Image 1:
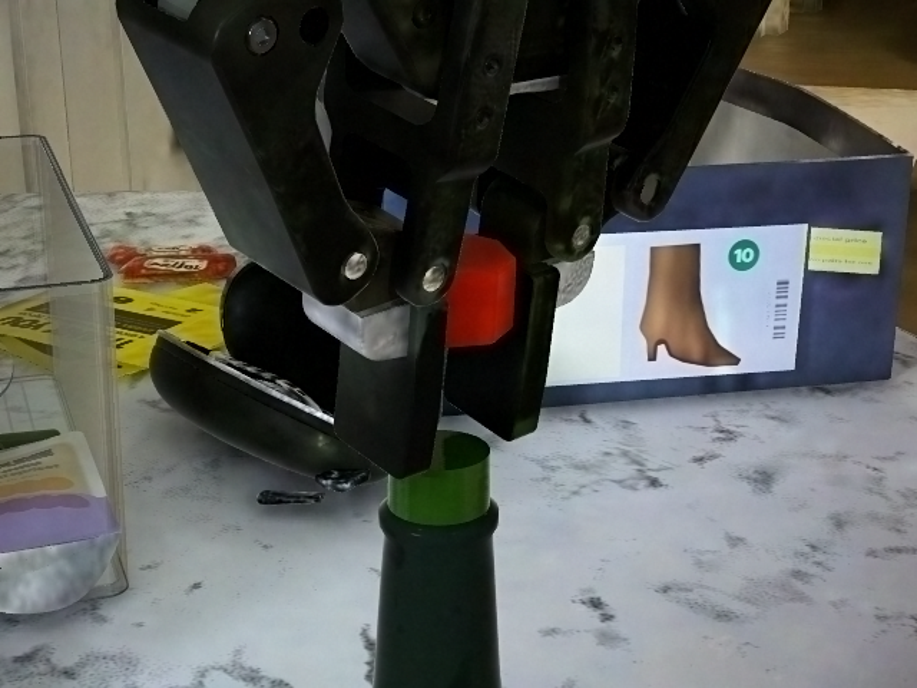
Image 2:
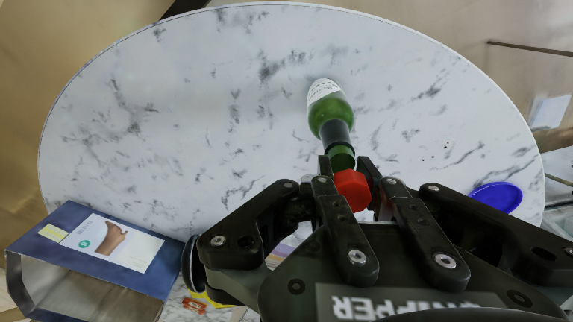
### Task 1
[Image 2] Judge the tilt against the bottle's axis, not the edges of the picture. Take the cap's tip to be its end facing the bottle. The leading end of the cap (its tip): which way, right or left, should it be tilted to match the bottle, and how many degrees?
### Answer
Right, 2.0°
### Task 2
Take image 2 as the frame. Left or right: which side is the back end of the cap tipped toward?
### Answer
Right
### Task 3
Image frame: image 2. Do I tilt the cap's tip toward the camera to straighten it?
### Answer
Yes.
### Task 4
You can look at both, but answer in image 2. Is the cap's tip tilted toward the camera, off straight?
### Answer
No.
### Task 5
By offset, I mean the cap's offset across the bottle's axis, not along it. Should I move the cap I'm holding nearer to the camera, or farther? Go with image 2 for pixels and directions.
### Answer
I should move it farther.
